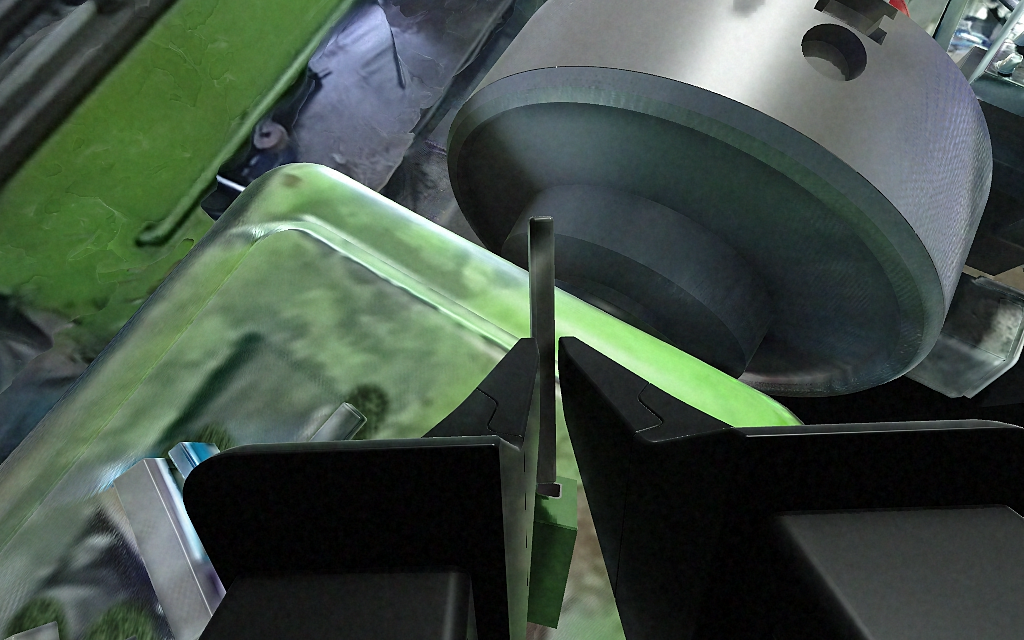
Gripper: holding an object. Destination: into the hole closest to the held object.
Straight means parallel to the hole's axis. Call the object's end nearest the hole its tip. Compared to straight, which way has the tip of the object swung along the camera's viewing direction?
Away from the camera

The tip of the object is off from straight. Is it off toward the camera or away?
away

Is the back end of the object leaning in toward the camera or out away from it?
toward

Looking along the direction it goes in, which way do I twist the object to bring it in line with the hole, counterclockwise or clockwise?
Twist it 12° clockwise.

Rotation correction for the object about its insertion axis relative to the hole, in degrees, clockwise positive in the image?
+12

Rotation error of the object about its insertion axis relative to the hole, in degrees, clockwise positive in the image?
-12

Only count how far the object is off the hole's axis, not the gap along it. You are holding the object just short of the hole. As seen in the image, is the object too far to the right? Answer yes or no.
No

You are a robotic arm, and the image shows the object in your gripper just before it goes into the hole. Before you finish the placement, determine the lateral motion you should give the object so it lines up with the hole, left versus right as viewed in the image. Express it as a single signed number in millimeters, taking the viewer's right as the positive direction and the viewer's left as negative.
+1.5 mm

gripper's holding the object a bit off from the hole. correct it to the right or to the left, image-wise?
to the right

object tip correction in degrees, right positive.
-10

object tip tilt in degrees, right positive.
10

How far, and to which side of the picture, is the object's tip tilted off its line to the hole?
10° to the right

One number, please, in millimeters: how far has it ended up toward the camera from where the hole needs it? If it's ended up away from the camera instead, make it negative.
+3.8 mm

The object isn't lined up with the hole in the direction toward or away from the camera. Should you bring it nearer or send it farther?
Farther
